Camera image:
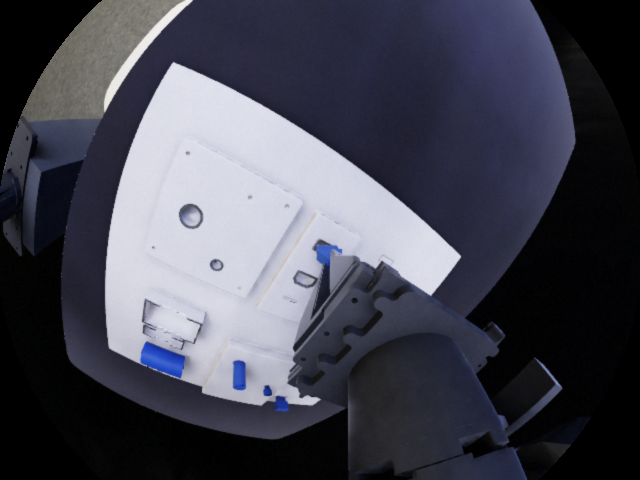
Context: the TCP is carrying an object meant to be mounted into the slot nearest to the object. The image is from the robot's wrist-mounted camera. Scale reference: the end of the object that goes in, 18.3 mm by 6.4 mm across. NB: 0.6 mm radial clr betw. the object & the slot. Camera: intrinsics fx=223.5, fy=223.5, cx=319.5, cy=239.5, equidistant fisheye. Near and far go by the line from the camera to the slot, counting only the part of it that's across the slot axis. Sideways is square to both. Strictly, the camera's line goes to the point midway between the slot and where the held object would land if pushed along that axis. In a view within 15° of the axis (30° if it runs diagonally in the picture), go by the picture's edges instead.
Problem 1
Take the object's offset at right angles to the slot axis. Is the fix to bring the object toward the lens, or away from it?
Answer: Away from the lens, 3 mm.

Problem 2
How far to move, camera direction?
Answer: 3 mm away from the camera.

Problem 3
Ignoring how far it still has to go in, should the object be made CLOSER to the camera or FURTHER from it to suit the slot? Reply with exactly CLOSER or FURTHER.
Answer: FURTHER

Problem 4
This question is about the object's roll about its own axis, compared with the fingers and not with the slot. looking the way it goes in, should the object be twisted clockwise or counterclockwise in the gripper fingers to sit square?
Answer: clockwise

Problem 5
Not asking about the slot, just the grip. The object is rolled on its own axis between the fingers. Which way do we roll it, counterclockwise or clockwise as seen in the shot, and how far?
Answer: Clockwise, 27°

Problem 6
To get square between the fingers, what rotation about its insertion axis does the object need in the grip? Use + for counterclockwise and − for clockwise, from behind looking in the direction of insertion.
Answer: -27°

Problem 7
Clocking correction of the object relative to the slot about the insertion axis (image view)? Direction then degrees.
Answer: CW 29 deg

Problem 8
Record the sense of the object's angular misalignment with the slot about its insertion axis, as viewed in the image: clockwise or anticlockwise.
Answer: anticlockwise
